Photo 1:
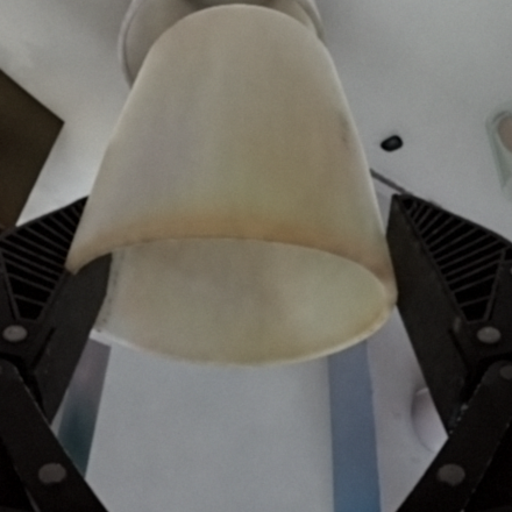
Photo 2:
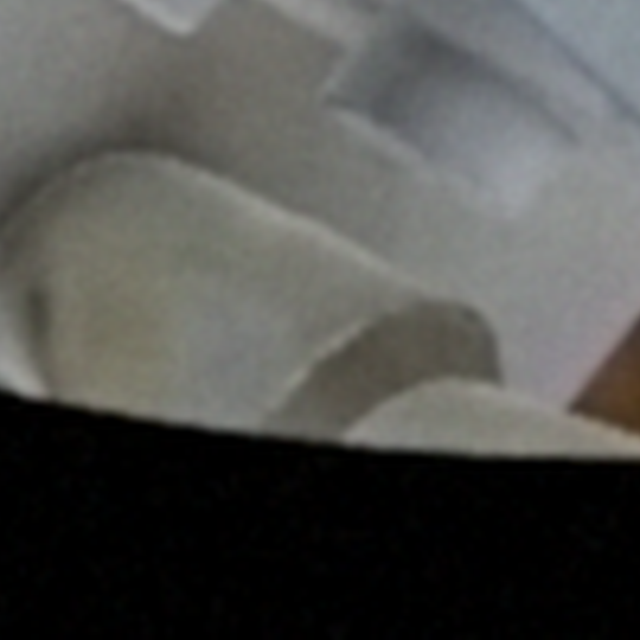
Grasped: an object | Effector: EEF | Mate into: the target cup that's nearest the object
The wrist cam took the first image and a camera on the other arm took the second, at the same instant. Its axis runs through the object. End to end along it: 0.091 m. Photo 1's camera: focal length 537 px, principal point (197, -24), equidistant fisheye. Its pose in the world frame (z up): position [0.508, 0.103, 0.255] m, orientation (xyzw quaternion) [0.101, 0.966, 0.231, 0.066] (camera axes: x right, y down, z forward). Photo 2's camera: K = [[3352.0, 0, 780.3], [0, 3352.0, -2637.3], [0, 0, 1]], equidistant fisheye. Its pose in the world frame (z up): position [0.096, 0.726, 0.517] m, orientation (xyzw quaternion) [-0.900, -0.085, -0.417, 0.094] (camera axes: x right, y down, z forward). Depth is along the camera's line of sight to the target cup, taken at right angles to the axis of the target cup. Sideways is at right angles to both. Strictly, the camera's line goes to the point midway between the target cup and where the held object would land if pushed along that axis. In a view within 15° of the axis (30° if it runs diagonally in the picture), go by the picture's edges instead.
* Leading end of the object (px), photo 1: (239, 78)
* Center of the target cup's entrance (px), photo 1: (221, 62)
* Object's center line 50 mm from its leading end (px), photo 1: (234, 190)
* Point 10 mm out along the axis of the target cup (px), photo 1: (220, 78)
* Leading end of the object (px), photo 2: (396, 503)
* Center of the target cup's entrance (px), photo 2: (371, 451)
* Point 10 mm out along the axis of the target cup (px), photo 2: (406, 472)
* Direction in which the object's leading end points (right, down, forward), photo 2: [-0.78, 0.14, 0.61]
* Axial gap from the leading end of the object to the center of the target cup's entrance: 14.9 mm
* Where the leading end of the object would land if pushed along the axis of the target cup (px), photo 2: (345, 471)
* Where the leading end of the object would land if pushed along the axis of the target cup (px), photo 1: (239, 54)
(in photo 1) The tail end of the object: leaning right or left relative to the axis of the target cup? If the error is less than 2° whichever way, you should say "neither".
neither
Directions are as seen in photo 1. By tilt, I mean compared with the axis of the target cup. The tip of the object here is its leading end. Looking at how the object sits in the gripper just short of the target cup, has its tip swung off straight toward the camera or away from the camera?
Its tip has swung 3° toward the camera.
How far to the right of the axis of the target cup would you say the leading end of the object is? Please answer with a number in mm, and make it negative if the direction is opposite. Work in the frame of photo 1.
6.7
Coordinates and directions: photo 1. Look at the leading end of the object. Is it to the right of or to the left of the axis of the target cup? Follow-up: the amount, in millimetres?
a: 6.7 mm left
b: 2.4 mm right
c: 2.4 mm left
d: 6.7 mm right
d
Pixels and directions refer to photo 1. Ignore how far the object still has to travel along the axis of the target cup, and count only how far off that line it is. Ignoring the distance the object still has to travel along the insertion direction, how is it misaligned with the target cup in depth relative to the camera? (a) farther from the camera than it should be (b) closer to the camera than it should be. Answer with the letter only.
b
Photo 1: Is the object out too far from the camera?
No
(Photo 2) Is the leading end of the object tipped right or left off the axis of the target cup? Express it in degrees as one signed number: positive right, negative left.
-3
